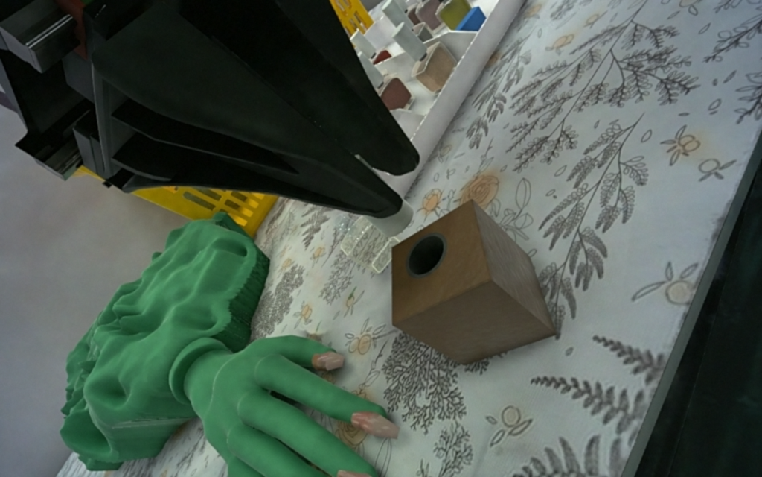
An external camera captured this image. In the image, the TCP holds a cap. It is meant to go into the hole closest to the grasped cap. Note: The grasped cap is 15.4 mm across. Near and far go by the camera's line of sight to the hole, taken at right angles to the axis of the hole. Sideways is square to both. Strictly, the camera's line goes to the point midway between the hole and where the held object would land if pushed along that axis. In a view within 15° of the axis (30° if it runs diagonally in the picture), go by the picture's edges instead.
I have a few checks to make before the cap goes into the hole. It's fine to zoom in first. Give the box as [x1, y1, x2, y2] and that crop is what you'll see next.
[370, 170, 490, 290]
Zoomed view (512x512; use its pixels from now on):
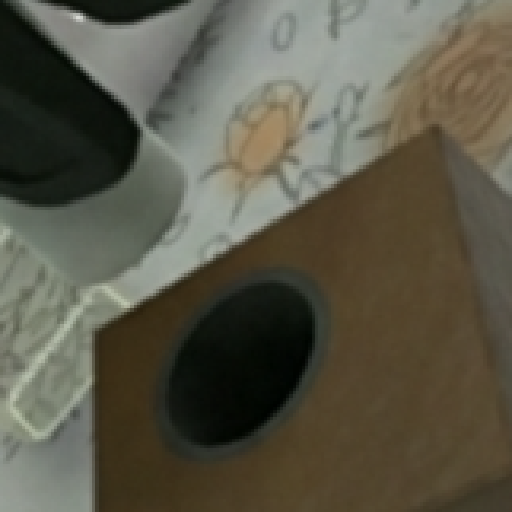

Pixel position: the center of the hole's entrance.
(238, 362)

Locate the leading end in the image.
(127, 224)

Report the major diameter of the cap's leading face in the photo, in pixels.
166 px

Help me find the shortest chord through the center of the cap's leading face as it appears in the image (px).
76 px

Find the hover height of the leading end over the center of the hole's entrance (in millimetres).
15.8 mm

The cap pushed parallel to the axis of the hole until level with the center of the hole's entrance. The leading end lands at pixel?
(234, 309)

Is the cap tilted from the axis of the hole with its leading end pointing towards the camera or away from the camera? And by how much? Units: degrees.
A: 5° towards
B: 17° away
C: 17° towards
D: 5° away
A

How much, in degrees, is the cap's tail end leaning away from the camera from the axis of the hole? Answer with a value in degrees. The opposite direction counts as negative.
5

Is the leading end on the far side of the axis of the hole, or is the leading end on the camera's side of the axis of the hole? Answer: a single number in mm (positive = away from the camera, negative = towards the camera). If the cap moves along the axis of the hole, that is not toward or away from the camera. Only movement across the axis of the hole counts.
5.6

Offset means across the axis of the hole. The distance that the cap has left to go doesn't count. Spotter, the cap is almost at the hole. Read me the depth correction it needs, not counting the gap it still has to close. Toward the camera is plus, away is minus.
+5.6 mm
